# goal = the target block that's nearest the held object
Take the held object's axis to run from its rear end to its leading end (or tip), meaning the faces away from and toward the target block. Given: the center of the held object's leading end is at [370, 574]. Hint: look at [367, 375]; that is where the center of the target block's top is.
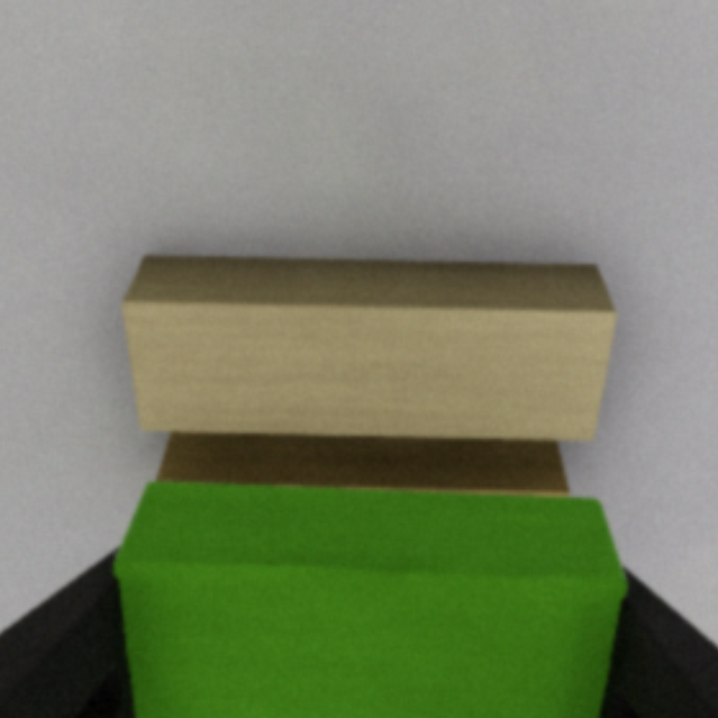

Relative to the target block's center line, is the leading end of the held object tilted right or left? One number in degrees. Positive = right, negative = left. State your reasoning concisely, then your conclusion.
Leading end at [370, 574]
10 mm back along its center line: [367, 632]
If it were straight, that would be at [368, 639]
The difference has a component of 1.4 px left
At about 8.32 px/mm, that's 1.4 / 8.32 = 0.2 mm
Its rear end leans asin(0.2 / 10) = 1° that way, so its leading end points right
So: 1
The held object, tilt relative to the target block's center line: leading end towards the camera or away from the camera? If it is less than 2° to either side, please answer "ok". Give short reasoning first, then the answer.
Leading end at [370, 574]
10 mm back along its center line: [367, 632]
If it were straight, that would be at [368, 639]
The difference has a component of 5.8 px towards the camera
At about 5.49 px/mm, that's 5.8 / 5.49 = 1.1 mm
Its rear end leans asin(1.1 / 10) = 6° that way, so its leading end points away from the camera
So: away
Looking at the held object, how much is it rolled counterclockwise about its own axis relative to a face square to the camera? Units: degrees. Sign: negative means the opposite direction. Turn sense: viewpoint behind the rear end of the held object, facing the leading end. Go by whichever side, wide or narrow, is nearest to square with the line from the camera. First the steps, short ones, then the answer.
Across its leading end, its midline runs from [154, 565] to [587, 583]
Square to the camera, that would run from [154, 564] to [587, 584]
So it's rolled about 0°
So: 0
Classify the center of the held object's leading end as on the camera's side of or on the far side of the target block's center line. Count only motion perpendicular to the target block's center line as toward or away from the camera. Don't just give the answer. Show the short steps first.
Leading end at [370, 574], target block at [367, 375]
Gap along the axis ≈ 30.2 mm
Pushed straight on, it lands at [372, 426]
Its miss has a component of 51.0 px away from the camera
Scale that way ≈ 5.11 px/mm
Offset = 51.0 / 5.11 = 10.0 mm
So: far side
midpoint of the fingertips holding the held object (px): [369, 591]
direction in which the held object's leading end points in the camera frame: [0.03, -0.43, 0.90]
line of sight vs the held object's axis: 42°
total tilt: 6°
